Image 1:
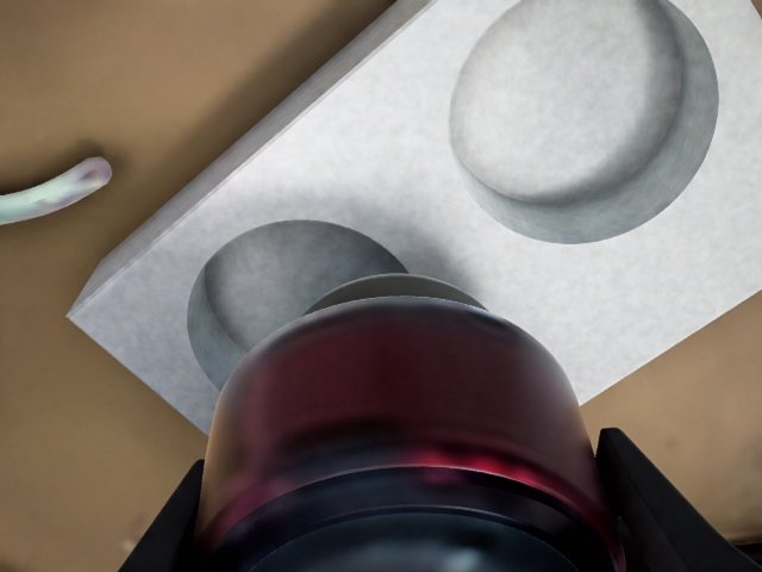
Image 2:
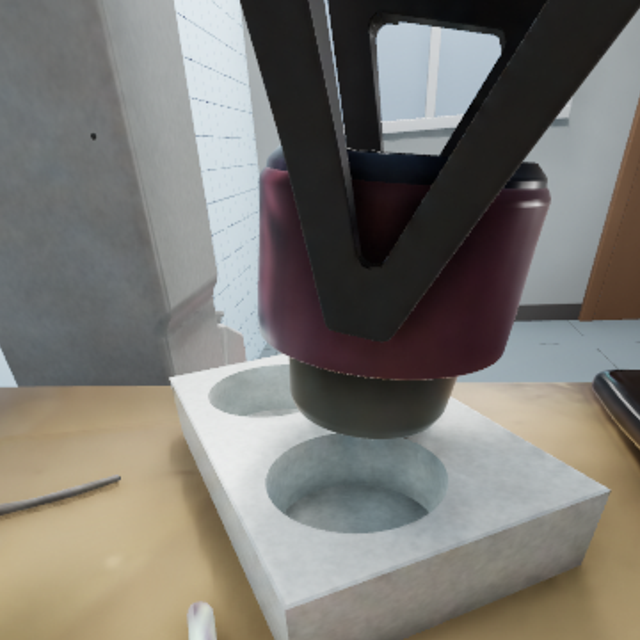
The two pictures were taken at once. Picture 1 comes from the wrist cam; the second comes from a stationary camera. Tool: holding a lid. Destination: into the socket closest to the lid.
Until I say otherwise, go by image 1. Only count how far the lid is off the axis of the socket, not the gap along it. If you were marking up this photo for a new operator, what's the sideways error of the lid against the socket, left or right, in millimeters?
Right, 20 mm

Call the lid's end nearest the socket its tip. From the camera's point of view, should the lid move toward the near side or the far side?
Toward the far side.

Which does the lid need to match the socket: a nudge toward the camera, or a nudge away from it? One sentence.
It needs a nudge away from the camera.

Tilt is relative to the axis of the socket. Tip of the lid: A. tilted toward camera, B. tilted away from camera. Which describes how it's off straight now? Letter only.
A

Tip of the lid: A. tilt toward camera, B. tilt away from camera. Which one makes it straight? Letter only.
B
